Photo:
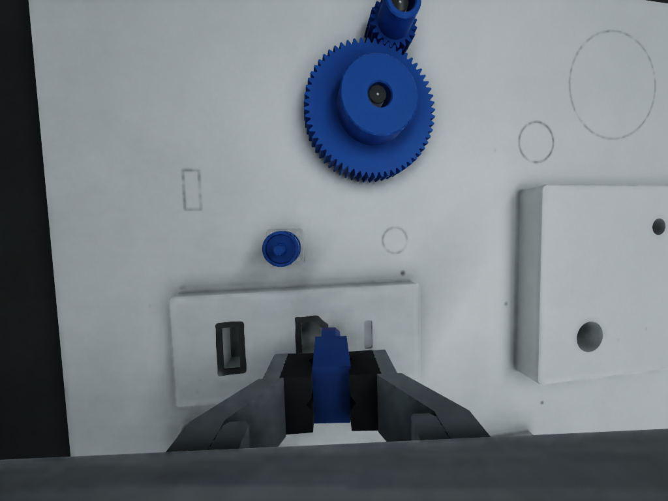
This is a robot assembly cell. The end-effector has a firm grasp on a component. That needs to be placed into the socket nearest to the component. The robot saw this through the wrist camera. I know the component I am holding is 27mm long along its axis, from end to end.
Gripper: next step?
Tilt the component's tail end 7° right and 7° toward the camera, pivoting on its leading end. Shift the component 8.2 mm left and 0.7 mm away from the camera. Then guide it straight in.
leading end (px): (330, 344)
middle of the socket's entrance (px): (312, 340)
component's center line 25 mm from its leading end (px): (331, 391)
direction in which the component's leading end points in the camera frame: [-0.02, -0.19, 0.98]
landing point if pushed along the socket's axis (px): (328, 335)
